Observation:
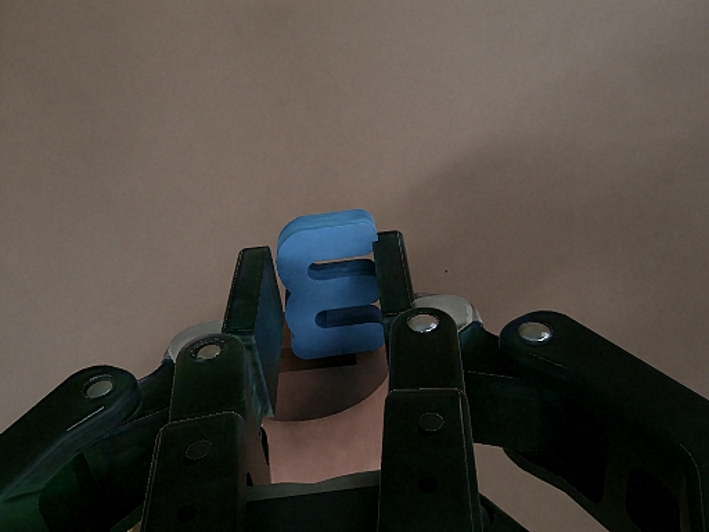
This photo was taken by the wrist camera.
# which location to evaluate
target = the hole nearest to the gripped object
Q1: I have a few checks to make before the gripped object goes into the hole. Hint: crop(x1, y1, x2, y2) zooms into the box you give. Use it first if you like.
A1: crop(170, 140, 500, 470)
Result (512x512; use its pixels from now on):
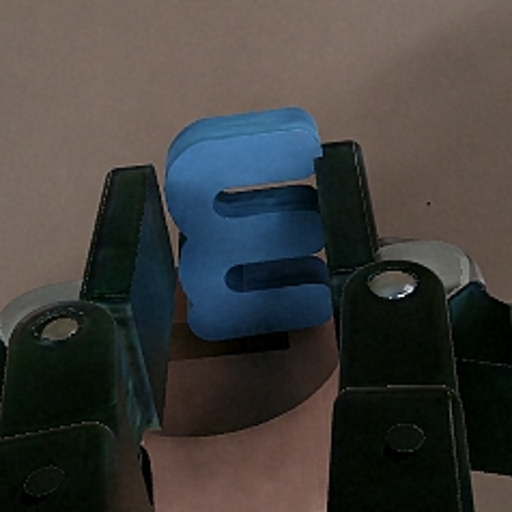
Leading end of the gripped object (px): (262, 320)
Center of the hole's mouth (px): (209, 338)
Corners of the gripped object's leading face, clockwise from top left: (198, 313), (324, 298), (330, 328), (197, 343)
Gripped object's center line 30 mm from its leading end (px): (242, 163)
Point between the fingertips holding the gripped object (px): (249, 213)
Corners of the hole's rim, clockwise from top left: (133, 327), (286, 312), (289, 349), (128, 365)
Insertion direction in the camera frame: [0.09, 0.86, 0.51]
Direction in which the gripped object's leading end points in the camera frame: [0.09, 0.86, 0.51]
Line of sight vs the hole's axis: 52°
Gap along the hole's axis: 0.0007 m
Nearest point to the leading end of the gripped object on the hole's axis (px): (209, 334)
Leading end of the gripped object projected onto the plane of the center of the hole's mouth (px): (263, 324)
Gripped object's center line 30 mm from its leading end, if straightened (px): (242, 163)
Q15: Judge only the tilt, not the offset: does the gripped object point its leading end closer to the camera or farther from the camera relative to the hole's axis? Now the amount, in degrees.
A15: 0°
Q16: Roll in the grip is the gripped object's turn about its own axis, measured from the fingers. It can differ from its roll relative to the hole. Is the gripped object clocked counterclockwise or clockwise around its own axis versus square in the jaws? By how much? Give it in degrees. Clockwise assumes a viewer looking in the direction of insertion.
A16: Counterclockwise, 1°
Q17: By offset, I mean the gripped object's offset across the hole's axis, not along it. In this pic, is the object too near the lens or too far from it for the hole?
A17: Too far
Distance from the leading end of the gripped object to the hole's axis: 0.0092 m
